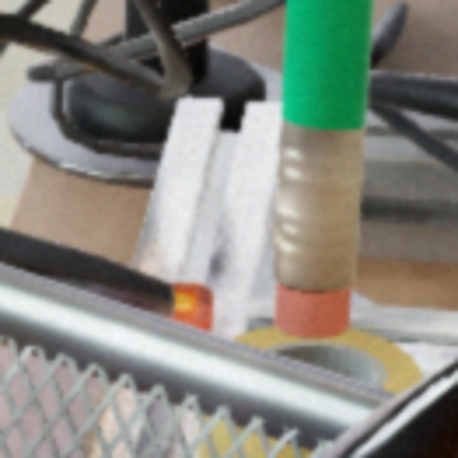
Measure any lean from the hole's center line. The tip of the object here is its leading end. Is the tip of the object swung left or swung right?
It's swung left.
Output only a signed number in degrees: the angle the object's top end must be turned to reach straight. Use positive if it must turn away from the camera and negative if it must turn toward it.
-5
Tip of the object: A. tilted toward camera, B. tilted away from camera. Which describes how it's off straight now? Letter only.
A
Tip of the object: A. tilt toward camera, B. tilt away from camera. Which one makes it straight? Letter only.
B
